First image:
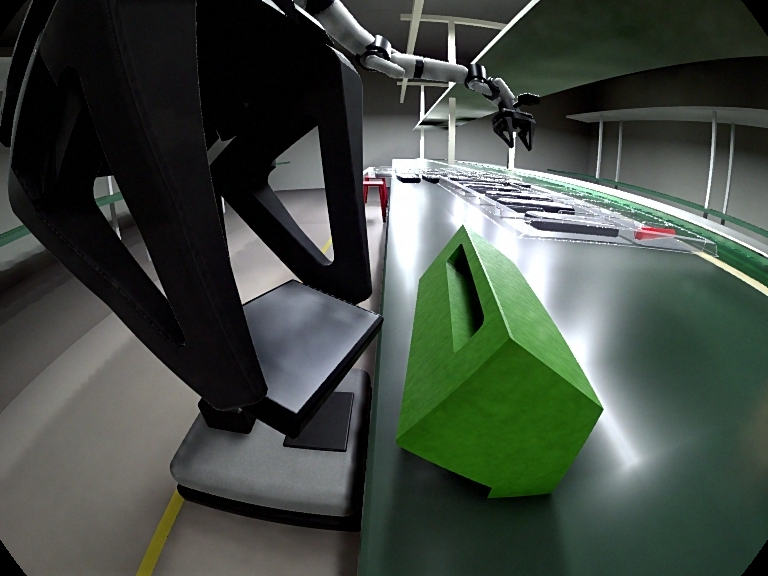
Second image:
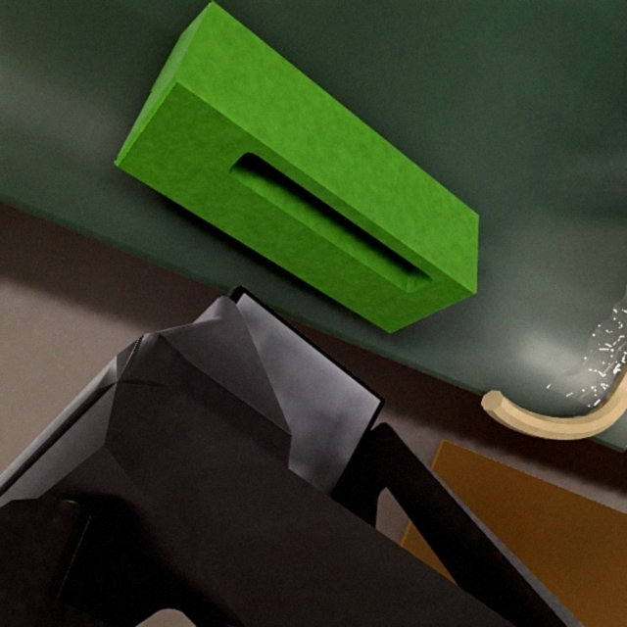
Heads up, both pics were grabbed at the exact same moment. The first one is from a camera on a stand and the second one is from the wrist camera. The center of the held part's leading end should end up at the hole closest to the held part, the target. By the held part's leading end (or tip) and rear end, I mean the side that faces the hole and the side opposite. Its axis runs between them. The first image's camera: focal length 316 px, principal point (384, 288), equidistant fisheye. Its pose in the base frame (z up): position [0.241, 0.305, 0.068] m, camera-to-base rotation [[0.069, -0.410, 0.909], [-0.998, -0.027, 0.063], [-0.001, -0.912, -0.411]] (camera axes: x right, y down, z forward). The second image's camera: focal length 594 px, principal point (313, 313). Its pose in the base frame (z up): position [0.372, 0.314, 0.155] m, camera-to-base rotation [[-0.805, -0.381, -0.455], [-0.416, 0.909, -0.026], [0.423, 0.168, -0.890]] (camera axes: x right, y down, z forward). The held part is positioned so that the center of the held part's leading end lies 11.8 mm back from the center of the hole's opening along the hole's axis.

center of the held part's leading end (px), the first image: (351, 365)
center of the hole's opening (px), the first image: (459, 282)
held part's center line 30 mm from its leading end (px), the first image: (251, 316)
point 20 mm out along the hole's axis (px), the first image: (395, 236)
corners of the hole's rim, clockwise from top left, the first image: (461, 242), (485, 322), (453, 355), (445, 262)
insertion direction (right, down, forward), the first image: [0.82, 0.56, 0.11]
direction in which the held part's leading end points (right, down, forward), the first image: [0.92, 0.36, -0.19]
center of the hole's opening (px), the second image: (337, 229)
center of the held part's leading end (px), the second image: (313, 345)
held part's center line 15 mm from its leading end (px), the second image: (284, 394)
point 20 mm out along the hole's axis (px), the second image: (323, 302)
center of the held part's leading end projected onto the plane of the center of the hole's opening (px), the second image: (321, 307)
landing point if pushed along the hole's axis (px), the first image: (391, 389)
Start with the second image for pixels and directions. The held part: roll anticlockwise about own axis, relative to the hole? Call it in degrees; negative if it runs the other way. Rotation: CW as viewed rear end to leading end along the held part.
1
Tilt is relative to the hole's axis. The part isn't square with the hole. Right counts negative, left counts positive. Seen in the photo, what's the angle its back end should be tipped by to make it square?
-18°
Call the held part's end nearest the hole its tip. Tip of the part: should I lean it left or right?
Left.
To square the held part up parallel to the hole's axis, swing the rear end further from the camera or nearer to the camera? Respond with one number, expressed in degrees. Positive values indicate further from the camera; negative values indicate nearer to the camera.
-11
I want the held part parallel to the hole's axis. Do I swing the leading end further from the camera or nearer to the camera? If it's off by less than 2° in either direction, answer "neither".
further
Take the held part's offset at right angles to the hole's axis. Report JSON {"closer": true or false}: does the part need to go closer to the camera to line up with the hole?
{"closer": true}
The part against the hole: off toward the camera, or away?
away
